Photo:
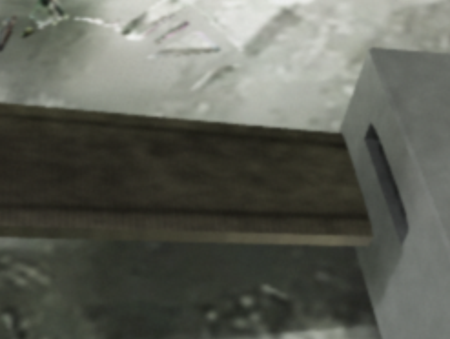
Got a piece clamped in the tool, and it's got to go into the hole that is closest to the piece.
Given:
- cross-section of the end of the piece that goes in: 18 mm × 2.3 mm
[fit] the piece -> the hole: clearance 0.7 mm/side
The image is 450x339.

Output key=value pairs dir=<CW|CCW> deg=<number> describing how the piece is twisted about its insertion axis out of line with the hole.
dir=CW deg=3
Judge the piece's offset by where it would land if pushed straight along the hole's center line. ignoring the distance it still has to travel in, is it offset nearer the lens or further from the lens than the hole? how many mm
nearer the lens, 2 mm
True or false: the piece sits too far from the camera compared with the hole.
False
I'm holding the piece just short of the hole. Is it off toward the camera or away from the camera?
It's off toward the camera.
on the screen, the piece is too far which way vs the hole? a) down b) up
a
